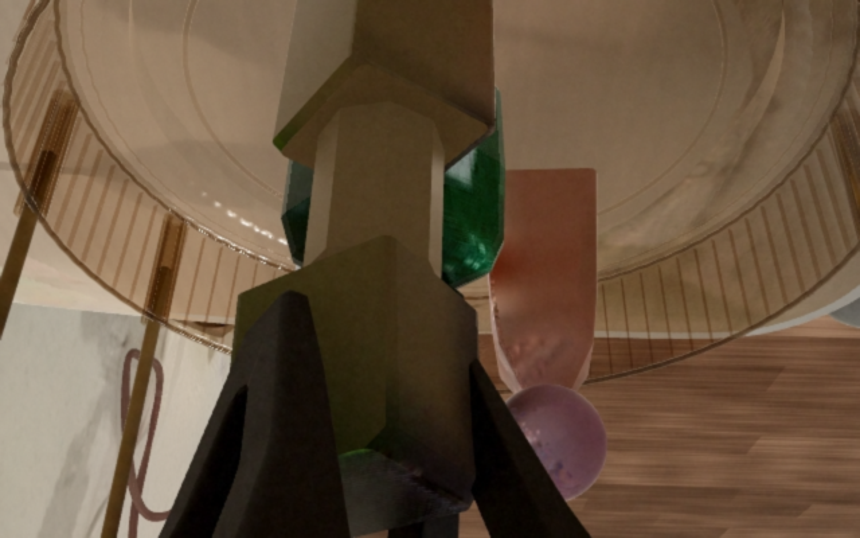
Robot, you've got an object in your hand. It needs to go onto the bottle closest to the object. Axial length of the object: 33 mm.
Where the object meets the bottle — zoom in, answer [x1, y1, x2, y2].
[170, 178, 530, 538]
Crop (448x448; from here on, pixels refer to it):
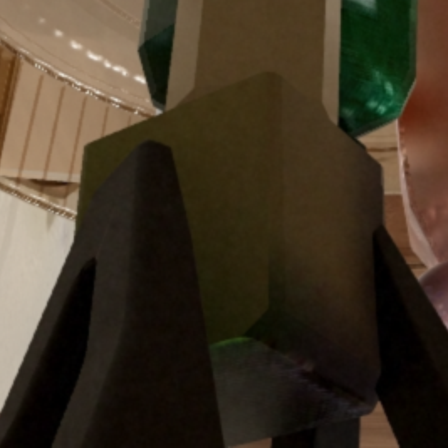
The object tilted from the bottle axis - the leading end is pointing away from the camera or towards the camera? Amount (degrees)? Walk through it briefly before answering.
If it were straight, the object would be seen about 61° from end-on
It's seen about 57° from end-on
Its back end leans 61 - 57 = 4° towards the camera, so its leading end points away from the camera
Answer: 4° away
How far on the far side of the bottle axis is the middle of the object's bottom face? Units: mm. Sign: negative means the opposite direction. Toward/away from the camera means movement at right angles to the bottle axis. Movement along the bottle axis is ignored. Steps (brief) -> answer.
Leading end at (235, 159), bottle at (251, 126)
Gap along the axis ≈ 5.3 mm
Pushed straight on, it lands at (238, 125)
Its miss has a component of 0.2 px towards the camera
Scale that way ≈ 3.73 px/mm
Offset = 0.2 / 3.73 = 0.1 mm
Answer: -0.1
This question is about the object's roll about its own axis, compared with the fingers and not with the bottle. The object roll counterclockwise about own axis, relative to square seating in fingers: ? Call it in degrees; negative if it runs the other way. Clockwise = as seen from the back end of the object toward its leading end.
-23
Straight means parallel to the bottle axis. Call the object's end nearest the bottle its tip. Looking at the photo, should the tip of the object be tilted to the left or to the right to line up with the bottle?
To the right.
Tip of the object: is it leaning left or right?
Left.
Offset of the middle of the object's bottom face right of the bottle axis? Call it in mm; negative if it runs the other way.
-1.8
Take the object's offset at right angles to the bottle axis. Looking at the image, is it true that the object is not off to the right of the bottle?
Yes
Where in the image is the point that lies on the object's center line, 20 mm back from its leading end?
(229, 295)
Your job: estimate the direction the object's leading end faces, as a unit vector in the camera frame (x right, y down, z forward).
[-0.01, -0.81, 0.58]
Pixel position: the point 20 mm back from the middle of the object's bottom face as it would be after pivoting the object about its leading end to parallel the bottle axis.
(224, 300)
